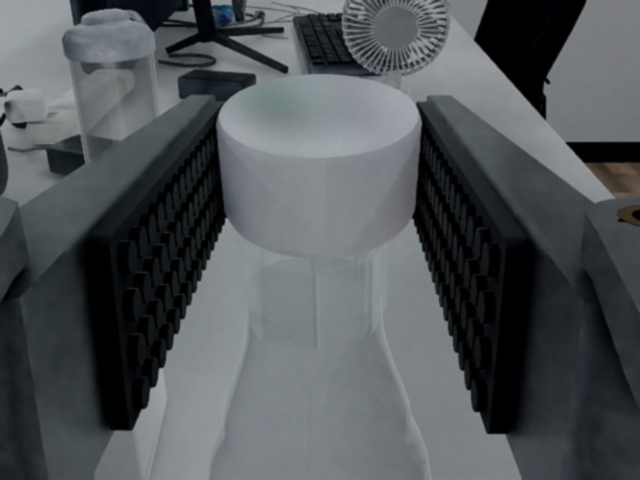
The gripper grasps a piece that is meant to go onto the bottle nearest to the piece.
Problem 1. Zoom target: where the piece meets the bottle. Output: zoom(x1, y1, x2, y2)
zoom(130, 0, 470, 340)
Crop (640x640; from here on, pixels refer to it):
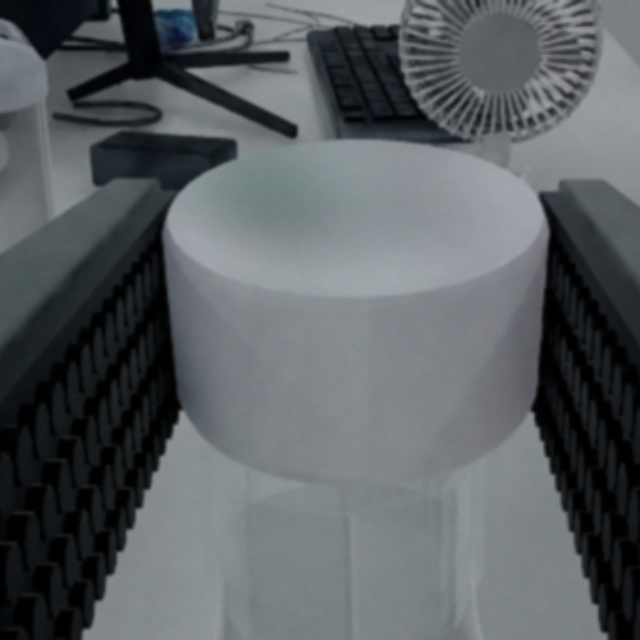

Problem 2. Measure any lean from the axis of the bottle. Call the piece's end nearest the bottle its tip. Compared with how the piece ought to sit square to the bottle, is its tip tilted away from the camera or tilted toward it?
Away from the camera

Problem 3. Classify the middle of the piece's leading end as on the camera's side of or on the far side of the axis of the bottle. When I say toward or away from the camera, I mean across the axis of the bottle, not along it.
Camera's side

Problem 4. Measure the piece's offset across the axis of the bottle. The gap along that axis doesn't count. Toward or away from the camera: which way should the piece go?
Away from the camera

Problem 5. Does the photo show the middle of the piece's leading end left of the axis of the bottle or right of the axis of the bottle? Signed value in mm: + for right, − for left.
+2

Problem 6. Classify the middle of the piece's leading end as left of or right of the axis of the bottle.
Right

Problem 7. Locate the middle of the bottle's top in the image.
(341, 446)

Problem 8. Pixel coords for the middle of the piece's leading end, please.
(357, 392)

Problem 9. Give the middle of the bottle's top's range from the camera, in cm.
13.2 cm

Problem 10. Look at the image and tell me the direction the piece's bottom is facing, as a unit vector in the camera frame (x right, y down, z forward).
[0.01, 0.83, 0.56]

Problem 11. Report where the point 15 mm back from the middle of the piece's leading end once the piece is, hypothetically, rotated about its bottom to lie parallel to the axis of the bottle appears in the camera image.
(355, 238)

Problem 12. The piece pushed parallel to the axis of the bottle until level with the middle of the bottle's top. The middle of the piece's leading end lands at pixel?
(357, 454)

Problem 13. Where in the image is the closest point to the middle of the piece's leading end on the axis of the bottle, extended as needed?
(340, 385)
